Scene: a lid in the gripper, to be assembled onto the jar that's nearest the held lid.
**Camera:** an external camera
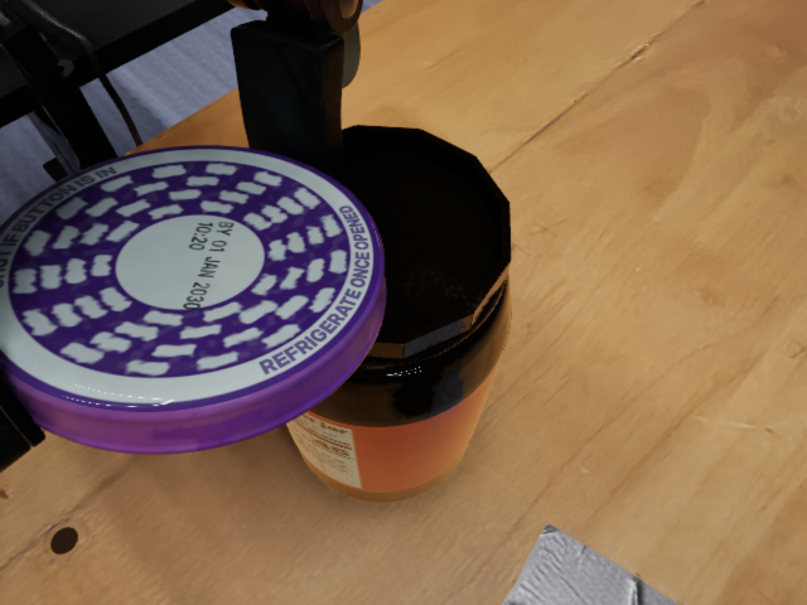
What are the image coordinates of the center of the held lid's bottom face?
(198, 287)

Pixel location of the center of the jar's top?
(376, 222)

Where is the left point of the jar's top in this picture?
(239, 252)

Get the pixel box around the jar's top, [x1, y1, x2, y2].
[240, 125, 510, 342]

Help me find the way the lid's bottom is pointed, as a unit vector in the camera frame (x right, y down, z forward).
[-0.09, 0.69, 0.72]

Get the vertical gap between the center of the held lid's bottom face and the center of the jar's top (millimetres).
14 mm

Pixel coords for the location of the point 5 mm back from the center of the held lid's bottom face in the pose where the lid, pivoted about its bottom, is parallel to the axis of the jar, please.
(190, 272)

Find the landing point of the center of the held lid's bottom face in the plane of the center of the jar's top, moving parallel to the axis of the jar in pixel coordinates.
(218, 324)

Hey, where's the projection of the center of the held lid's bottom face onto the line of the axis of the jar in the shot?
(374, 179)

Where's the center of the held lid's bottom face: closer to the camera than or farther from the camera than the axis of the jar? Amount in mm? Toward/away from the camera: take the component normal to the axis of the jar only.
Closer, 16 mm

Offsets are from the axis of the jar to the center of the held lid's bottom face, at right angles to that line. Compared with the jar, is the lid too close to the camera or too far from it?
Too close

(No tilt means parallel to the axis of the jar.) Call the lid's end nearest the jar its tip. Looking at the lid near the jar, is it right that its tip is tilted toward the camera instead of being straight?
Yes

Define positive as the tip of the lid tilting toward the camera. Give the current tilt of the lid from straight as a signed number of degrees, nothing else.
11.9

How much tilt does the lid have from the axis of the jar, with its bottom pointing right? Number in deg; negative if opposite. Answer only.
-8.0

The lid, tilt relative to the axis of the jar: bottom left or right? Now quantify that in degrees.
Left, 8.0 degrees

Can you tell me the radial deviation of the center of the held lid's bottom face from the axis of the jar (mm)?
40 mm
